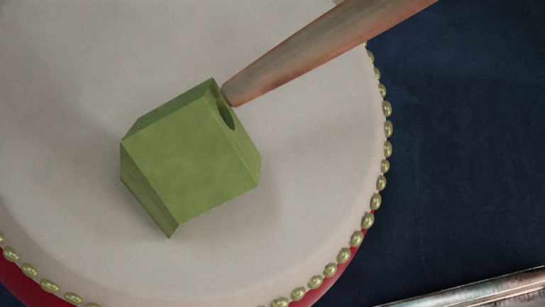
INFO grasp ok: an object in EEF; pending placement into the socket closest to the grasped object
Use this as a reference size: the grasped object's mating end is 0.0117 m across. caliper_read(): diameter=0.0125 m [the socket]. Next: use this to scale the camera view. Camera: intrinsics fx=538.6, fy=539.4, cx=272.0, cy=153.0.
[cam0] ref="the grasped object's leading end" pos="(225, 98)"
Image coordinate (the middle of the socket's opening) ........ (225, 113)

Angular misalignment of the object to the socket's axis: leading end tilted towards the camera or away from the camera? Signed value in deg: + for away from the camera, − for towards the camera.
-4

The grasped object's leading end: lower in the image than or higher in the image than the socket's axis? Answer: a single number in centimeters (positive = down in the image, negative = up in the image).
-0.47

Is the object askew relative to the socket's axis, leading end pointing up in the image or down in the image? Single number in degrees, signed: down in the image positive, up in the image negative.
2

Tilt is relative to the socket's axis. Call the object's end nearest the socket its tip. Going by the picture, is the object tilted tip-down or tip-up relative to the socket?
tip-down

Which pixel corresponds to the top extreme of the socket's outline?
(216, 97)

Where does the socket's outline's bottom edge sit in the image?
(234, 129)

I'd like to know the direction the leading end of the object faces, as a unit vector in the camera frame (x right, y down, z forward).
[-0.86, 0.49, 0.16]

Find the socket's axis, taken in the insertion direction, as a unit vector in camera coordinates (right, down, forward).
[-0.87, 0.44, 0.22]

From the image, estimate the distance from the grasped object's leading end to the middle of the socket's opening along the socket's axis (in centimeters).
0.31 cm

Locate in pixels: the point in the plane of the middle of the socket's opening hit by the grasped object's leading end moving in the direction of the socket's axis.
(218, 102)

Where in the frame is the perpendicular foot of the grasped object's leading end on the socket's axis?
(233, 109)
